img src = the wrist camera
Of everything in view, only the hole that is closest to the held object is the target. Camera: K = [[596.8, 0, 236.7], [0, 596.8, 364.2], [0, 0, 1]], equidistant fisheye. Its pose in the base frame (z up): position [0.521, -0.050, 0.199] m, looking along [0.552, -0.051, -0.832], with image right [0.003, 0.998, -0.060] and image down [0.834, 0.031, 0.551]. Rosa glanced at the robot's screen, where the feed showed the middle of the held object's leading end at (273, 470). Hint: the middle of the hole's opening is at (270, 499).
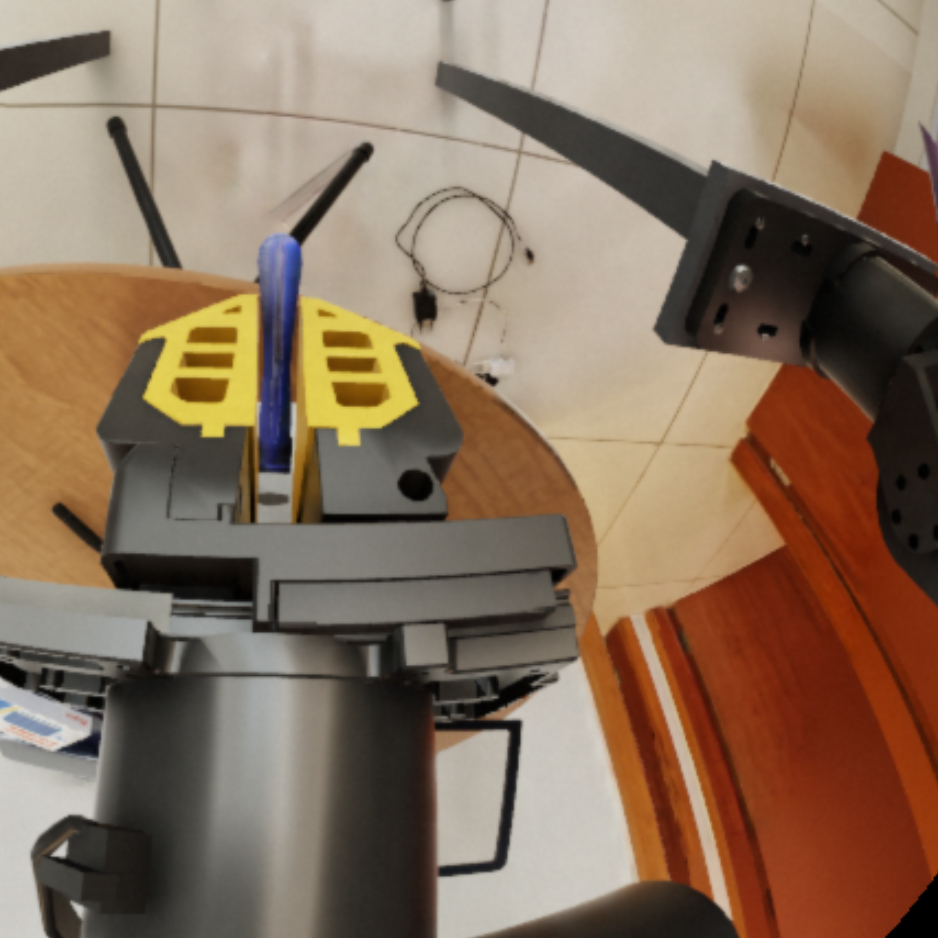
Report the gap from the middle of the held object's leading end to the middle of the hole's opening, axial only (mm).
13.5 mm

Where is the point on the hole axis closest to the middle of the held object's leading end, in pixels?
(271, 470)

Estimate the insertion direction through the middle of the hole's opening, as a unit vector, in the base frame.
[1.00, 0.00, 0.00]

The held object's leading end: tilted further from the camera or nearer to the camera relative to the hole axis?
further

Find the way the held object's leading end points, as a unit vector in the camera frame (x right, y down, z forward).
[0.01, 0.81, 0.58]

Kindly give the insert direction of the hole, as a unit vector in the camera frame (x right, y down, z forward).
[0.00, 0.83, 0.55]

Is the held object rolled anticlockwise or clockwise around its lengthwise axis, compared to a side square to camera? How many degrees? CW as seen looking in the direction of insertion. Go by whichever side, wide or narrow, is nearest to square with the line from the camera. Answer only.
0°

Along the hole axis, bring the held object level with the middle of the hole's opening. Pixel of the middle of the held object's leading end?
(271, 499)

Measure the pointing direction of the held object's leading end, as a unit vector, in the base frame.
[1.00, 0.01, -0.04]

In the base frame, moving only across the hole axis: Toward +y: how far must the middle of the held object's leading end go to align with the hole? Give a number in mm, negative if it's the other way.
-0.5

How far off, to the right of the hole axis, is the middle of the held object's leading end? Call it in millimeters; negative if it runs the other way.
0.5

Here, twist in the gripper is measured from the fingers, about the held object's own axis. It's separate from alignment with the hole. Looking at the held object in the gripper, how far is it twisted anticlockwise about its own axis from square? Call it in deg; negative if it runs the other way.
-1
